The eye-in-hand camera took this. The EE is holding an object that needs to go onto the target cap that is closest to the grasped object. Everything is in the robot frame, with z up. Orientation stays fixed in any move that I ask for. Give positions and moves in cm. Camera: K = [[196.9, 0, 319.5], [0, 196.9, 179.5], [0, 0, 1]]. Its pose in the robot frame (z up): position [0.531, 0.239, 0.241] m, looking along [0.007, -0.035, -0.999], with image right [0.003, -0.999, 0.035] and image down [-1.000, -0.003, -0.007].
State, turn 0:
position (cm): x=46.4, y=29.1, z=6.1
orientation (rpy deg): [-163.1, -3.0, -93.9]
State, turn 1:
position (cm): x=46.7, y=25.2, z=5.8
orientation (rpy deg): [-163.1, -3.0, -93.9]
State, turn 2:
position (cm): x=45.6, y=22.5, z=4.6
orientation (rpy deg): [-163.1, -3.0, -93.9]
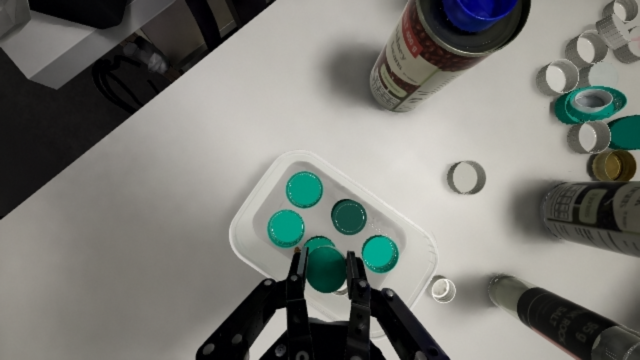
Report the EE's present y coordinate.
22.5 cm
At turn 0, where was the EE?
x=46.4, y=29.1, z=6.1
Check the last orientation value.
[-163.1, -3.0, -93.9]
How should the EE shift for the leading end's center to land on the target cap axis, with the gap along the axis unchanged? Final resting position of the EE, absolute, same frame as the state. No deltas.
x=45.9, y=23.2, z=4.6
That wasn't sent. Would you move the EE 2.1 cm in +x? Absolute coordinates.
x=47.7, y=22.5, z=4.6
